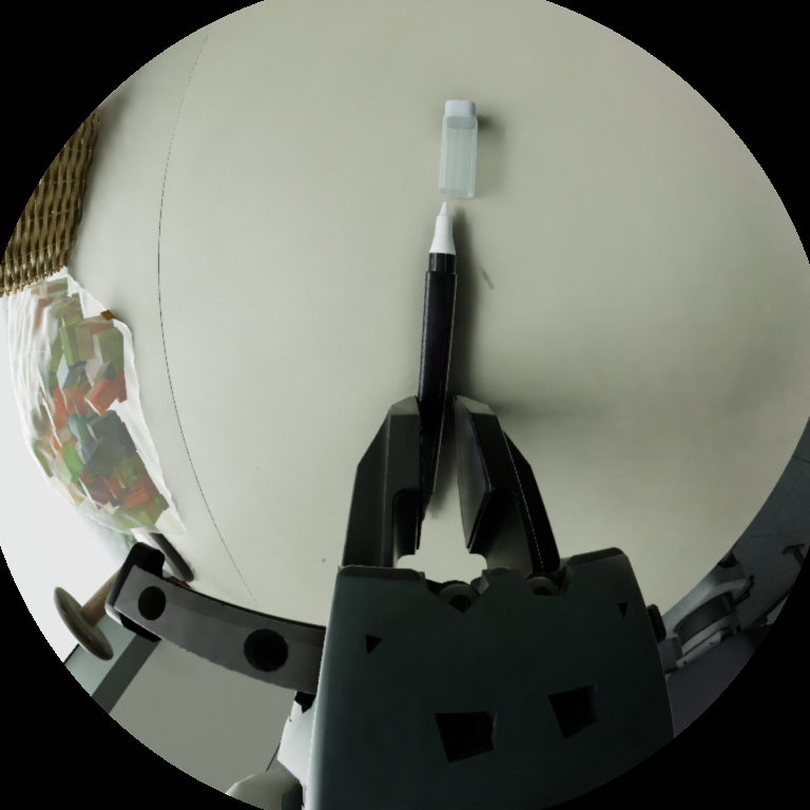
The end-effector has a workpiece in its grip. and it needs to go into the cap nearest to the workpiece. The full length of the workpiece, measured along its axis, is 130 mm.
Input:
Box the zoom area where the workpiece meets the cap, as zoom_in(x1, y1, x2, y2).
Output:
zoom_in(390, 160, 500, 270)
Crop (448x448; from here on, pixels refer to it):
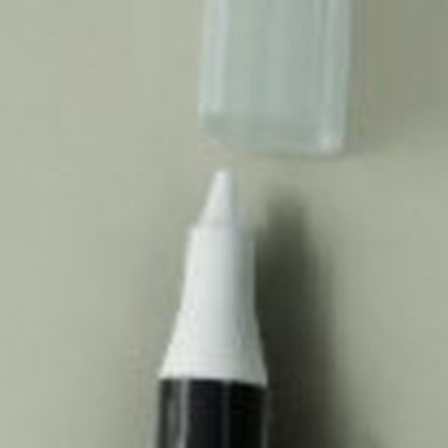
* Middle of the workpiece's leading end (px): [225, 169]
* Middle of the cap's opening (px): [271, 134]
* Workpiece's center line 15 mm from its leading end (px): [215, 353]
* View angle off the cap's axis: 74 deg
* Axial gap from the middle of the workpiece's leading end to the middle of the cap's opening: 2.7 mm
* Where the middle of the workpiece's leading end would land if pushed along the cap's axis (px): [227, 137]
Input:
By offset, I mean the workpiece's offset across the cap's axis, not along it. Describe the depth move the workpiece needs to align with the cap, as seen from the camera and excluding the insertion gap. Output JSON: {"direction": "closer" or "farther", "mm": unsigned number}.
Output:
{"direction": "closer", "mm": 2.1}
